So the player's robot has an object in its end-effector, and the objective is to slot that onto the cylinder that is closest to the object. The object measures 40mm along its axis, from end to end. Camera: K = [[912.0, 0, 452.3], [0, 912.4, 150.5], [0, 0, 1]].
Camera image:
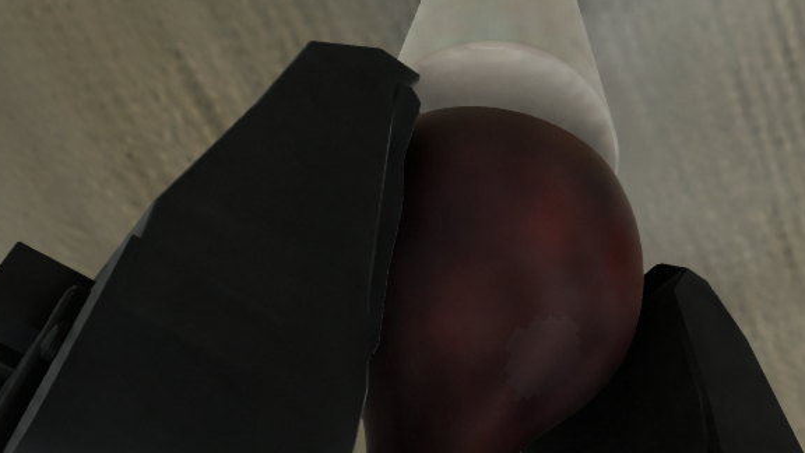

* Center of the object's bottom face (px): (494, 201)
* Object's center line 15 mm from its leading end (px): (466, 319)
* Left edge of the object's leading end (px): (363, 180)
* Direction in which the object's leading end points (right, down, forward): [0.21, -0.72, 0.66]
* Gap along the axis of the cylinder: 8.5 mm
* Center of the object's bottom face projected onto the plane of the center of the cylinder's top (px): (496, 169)
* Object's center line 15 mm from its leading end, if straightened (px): (492, 271)
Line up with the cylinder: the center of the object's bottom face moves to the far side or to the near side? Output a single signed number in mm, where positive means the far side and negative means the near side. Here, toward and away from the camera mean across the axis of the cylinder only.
-0.2
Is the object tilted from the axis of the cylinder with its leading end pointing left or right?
Right
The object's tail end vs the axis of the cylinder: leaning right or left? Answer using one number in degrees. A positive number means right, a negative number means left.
-9
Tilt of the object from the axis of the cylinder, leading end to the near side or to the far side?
Near side
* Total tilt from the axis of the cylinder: 26 degrees
